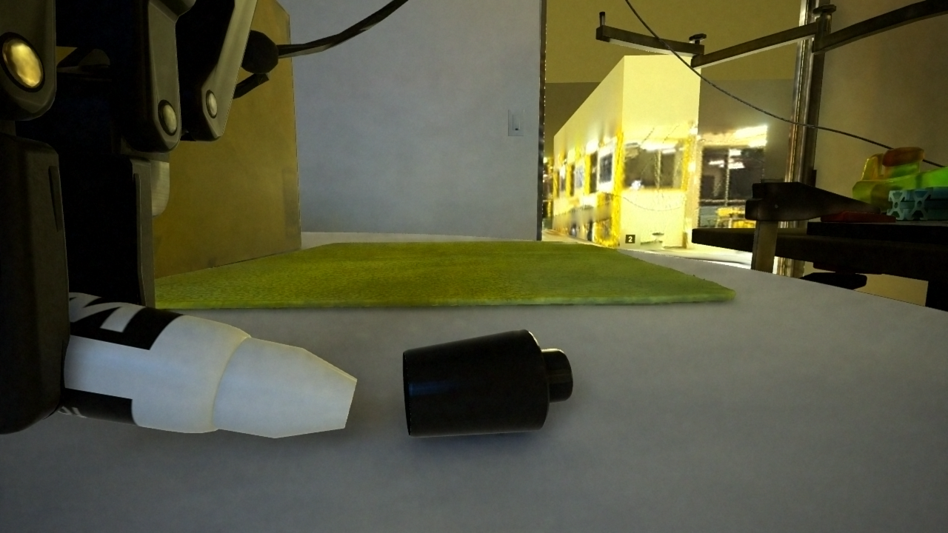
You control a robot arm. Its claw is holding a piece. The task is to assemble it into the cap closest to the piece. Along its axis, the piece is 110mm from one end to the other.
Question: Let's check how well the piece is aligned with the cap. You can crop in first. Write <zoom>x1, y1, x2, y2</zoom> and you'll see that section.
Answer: <zoom>0, 23, 510, 533</zoom>
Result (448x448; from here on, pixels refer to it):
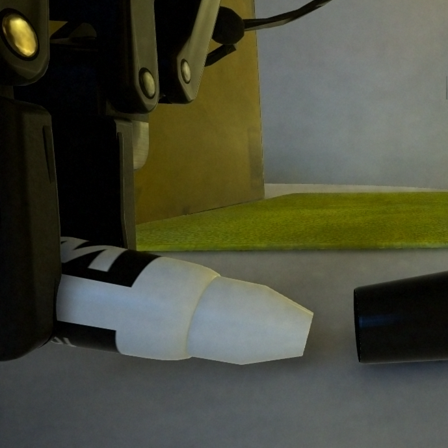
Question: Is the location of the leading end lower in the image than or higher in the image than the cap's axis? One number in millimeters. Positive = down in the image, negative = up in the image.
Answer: +1
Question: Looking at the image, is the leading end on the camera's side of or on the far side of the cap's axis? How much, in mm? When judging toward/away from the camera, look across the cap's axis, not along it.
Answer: Hard to tell from this view: probably between 11 mm to the camera's side and 3 mm to the far side. I'd look again from closer, or from another side.
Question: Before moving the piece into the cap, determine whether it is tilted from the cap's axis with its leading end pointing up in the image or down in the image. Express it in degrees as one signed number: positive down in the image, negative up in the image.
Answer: +17
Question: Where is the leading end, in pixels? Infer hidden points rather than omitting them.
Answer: (308, 334)
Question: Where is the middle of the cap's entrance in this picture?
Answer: (358, 324)
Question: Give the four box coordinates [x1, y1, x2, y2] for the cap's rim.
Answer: [355, 288, 362, 362]
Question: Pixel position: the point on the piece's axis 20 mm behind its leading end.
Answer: (198, 313)
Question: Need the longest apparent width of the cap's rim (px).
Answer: 74
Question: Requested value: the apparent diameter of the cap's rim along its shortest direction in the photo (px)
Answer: 5
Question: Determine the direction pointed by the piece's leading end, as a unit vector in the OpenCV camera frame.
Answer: [0.95, 0.25, 0.18]
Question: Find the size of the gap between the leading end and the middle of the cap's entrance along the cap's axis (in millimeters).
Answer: 10
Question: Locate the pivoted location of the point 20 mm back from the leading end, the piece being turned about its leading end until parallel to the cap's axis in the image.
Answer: (192, 347)
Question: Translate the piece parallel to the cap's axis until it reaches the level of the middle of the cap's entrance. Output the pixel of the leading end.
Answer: (359, 327)
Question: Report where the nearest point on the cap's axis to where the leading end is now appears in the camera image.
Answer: (308, 330)
